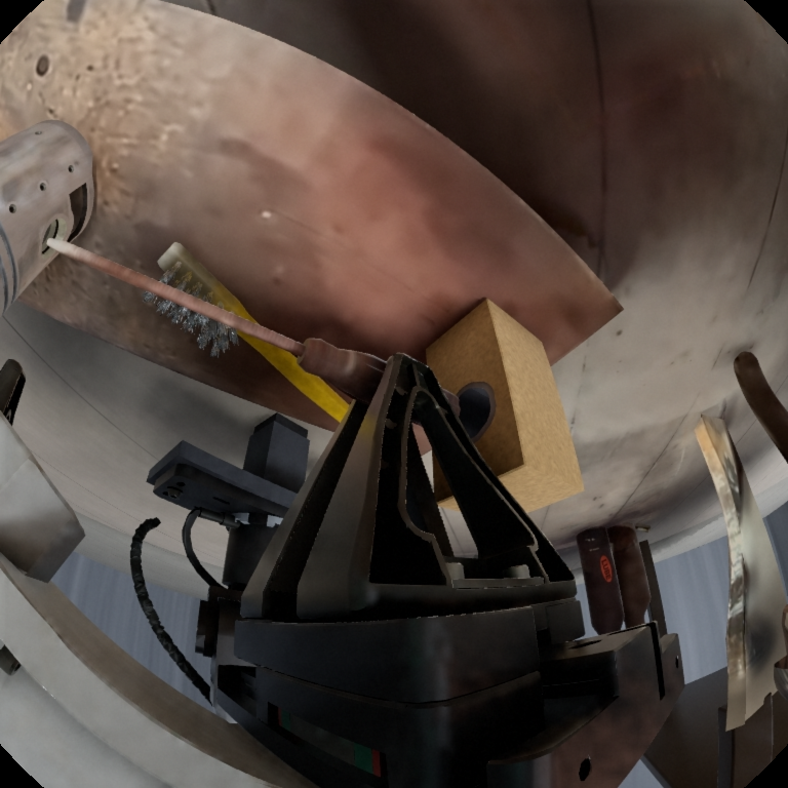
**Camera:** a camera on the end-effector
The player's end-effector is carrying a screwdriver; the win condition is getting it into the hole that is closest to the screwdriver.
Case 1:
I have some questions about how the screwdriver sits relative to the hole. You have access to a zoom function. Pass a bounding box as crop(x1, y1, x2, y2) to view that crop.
crop(290, 320, 530, 560)
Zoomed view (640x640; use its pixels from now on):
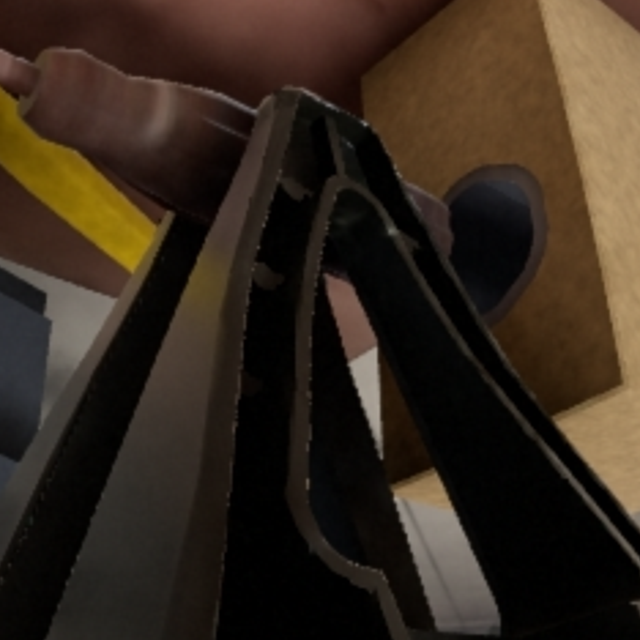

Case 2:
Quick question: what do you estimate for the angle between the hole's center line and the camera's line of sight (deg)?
49

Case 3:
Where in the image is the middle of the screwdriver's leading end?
(424, 253)

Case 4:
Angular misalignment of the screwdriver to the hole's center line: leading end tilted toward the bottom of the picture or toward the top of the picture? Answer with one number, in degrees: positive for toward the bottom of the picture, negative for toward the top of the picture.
-1

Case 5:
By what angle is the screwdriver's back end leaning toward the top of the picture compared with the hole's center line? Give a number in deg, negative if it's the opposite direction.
-1

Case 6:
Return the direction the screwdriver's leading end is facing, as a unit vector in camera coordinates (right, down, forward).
[0.80, 0.34, 0.50]

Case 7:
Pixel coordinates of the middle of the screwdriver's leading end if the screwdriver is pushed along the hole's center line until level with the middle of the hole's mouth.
(448, 264)

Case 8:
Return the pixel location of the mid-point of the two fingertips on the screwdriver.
(276, 153)

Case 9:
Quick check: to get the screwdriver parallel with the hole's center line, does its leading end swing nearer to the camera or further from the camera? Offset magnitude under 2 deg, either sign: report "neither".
neither

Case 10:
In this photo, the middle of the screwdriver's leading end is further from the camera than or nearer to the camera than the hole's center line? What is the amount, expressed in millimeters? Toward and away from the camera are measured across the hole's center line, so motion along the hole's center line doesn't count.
3.4 mm further

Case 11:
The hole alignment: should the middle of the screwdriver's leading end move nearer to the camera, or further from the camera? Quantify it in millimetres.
3.4 mm nearer

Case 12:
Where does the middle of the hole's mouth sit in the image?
(475, 248)

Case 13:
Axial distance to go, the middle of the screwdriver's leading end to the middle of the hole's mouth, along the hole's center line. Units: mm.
4.4 mm
